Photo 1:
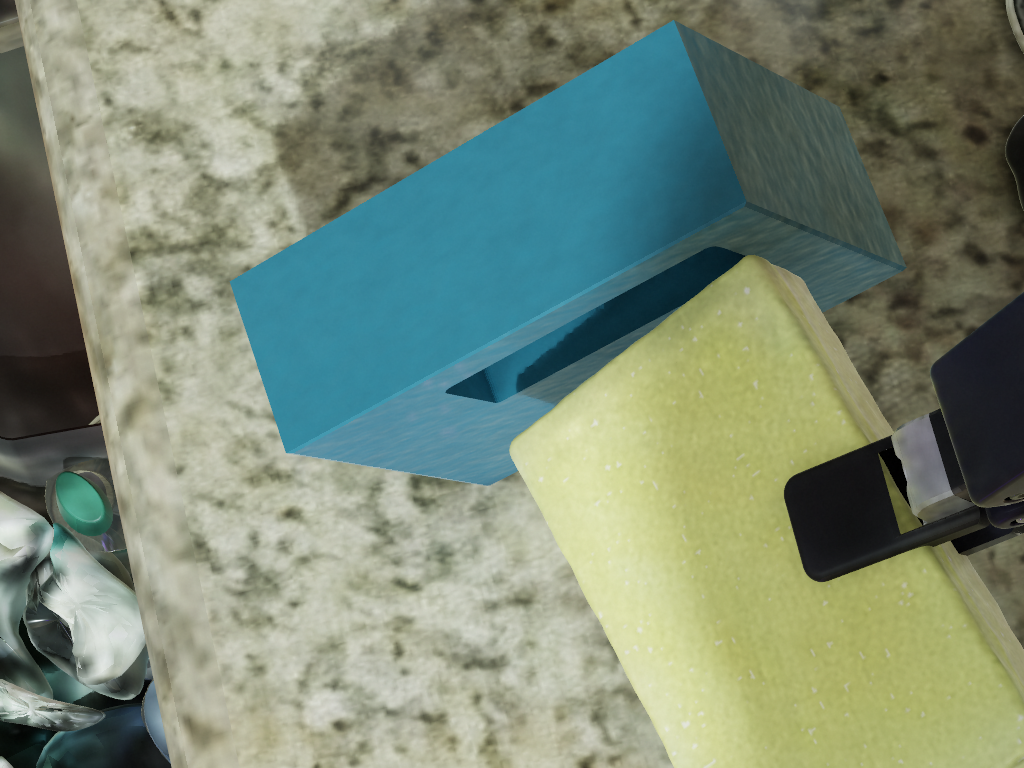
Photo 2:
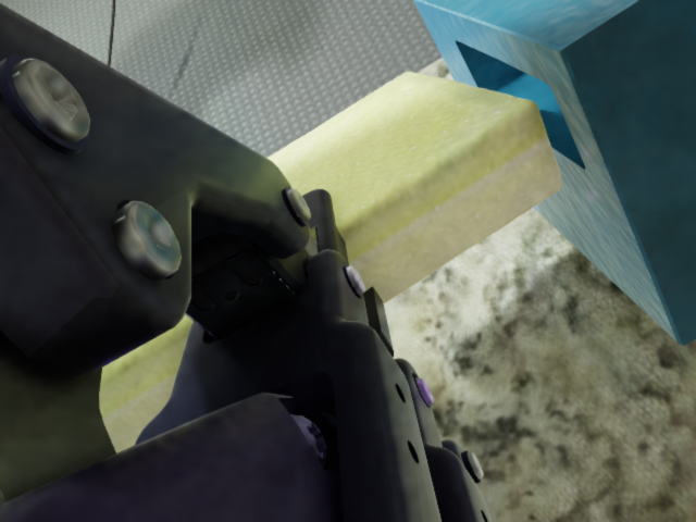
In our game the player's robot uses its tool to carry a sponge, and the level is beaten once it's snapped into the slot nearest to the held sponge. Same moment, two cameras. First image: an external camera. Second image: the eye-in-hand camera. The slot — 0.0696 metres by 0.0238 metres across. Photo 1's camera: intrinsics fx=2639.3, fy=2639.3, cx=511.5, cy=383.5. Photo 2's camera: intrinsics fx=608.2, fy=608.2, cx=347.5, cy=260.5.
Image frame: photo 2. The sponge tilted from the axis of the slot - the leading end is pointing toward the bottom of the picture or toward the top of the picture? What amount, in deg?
0°
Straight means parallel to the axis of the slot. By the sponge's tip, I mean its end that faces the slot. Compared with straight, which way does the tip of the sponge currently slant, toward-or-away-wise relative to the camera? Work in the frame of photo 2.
Away from the camera
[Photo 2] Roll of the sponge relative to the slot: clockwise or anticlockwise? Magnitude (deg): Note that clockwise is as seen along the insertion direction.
Clockwise, 1°
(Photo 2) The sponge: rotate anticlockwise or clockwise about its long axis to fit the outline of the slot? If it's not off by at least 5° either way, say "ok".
ok
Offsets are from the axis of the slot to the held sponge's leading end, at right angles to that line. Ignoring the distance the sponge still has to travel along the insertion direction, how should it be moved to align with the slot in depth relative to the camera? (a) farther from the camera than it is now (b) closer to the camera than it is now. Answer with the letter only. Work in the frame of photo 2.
a
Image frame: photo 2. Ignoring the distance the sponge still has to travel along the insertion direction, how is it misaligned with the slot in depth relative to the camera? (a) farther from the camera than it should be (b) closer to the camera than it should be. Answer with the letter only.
b
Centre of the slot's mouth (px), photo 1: [600, 327]
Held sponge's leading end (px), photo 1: [649, 356]
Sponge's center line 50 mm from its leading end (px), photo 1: [760, 553]
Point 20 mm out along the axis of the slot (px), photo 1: [632, 412]
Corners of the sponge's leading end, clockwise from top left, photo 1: [502, 439], [749, 247], [797, 271], [555, 457]
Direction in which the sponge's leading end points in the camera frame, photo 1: [-0.42, -0.79, 0.45]
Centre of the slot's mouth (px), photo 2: [510, 94]
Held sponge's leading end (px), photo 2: [477, 116]
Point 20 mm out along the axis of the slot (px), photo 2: [446, 134]
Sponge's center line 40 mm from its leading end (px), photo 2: [347, 198]
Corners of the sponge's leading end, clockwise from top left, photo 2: [410, 66], [540, 97], [569, 184], [437, 129]
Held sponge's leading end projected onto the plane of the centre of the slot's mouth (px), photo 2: [518, 90]
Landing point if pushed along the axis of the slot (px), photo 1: [629, 304]
